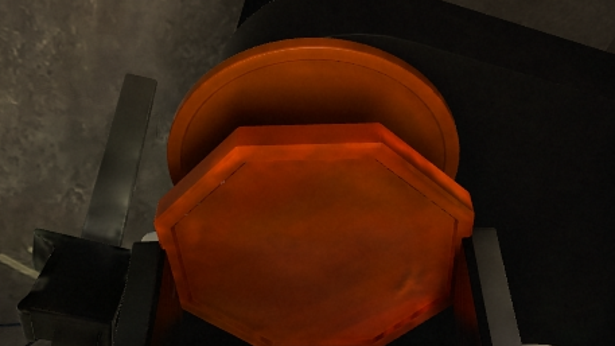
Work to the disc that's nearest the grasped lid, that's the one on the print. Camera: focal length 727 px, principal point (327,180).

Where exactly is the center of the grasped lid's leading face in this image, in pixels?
(316,239)

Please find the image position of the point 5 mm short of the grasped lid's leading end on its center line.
(316,257)

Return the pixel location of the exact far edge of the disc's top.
(315,261)

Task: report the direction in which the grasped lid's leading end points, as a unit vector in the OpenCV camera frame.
[-0.02, -0.67, 0.75]

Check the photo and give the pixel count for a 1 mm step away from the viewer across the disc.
3.2

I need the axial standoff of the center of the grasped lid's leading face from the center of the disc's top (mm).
17 mm

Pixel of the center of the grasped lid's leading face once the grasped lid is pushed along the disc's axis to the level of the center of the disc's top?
(315,182)

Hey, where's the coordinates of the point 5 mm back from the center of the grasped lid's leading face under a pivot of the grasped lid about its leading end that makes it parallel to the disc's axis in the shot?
(317,257)

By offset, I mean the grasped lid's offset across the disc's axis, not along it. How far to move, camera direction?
4 mm toward the camera.

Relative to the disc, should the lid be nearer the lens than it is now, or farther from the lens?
Nearer

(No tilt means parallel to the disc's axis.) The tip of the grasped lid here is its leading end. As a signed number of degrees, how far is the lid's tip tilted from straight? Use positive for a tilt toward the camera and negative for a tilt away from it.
-3°

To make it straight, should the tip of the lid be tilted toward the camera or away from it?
The tip should be tilted 3° toward the camera.

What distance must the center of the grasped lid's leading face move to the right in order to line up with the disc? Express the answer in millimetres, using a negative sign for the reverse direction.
0

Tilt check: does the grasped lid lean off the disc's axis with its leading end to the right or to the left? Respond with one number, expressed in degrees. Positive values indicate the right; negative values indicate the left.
1

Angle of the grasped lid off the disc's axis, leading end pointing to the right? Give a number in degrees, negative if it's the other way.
1

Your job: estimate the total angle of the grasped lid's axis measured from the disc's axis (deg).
3 degrees
